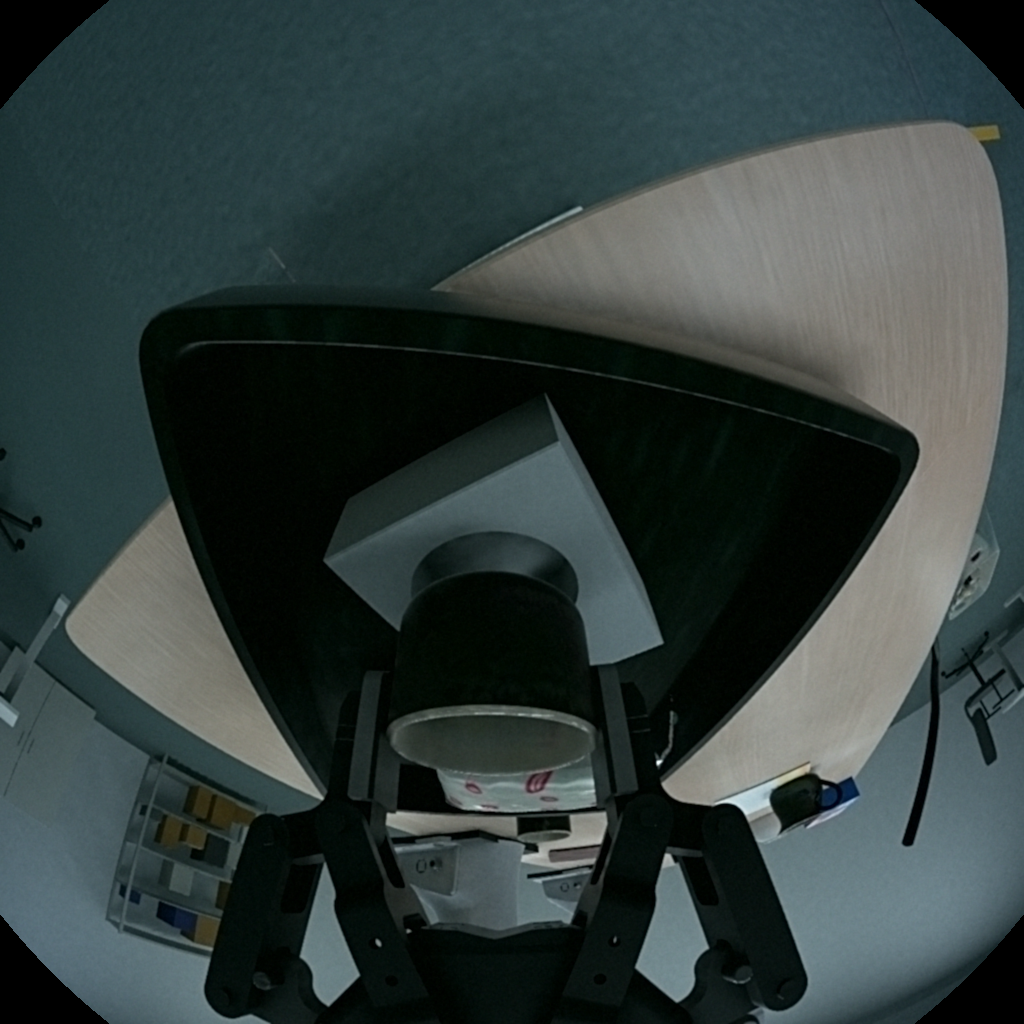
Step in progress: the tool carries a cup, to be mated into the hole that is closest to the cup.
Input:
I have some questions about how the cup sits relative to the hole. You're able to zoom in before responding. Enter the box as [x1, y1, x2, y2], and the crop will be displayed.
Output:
[310, 450, 670, 810]
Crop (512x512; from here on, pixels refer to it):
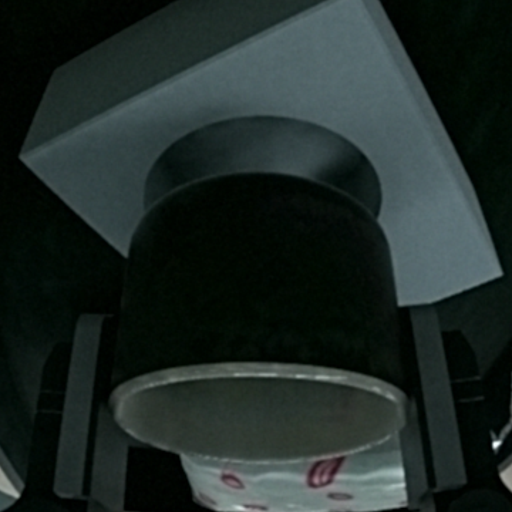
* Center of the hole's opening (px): [262, 209]
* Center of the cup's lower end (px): [260, 240]
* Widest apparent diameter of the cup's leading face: 228 px
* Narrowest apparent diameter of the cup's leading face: 130 px
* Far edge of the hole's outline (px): [264, 280]
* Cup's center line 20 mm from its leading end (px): [259, 318]
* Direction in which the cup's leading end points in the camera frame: [-0.01, -0.67, 0.74]
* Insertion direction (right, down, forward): [-0.04, -0.59, 0.80]
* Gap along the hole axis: 12 mm
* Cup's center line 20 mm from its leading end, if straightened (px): [261, 314]
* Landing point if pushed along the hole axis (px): [259, 201]
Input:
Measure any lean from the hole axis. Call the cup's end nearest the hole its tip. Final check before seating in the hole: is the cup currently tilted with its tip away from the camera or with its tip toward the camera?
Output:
It is tilted with its tip 5° toward the camera.
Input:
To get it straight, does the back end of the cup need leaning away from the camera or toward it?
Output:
Toward the camera
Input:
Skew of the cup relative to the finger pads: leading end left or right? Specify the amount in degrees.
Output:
1 degree right
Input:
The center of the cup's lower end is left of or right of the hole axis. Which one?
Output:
Left
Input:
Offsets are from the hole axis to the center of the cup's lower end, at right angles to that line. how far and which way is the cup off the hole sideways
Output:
1 mm left
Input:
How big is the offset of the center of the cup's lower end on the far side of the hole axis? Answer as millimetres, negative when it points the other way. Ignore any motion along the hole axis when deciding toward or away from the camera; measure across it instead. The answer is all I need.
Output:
-3
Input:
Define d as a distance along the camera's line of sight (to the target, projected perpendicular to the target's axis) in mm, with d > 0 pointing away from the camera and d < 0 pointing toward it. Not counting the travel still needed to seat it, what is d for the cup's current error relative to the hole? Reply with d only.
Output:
-3
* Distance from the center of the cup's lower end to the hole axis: 3 mm
